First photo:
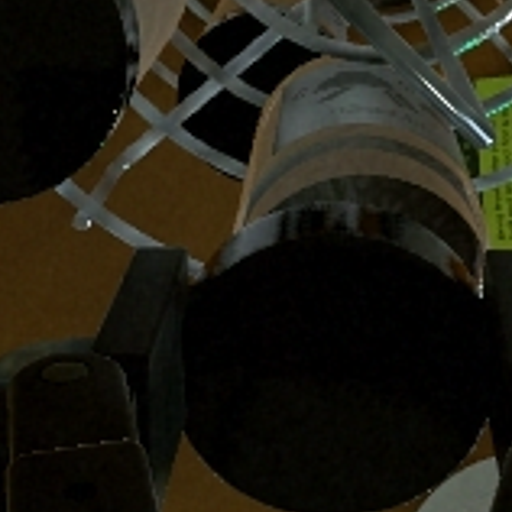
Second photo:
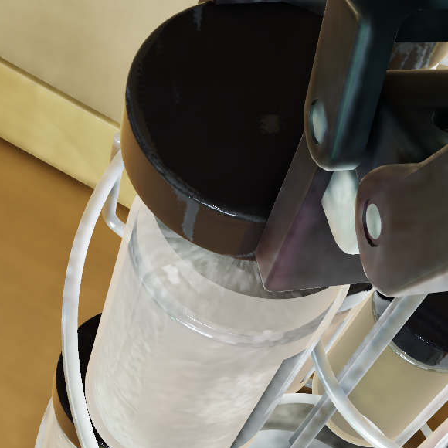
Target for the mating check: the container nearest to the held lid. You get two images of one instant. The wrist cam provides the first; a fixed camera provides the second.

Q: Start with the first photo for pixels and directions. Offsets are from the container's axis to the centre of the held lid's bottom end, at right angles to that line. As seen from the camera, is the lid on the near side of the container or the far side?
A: far

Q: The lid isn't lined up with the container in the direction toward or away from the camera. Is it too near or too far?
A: Too far

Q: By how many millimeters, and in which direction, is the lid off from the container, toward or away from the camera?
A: 3 mm away from the camera

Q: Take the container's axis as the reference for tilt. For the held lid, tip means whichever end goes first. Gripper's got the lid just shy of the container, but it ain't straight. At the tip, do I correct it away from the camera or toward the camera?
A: Away

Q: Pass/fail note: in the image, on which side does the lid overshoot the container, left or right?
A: Left

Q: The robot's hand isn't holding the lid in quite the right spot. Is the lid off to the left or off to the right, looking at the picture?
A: It's off to the left.
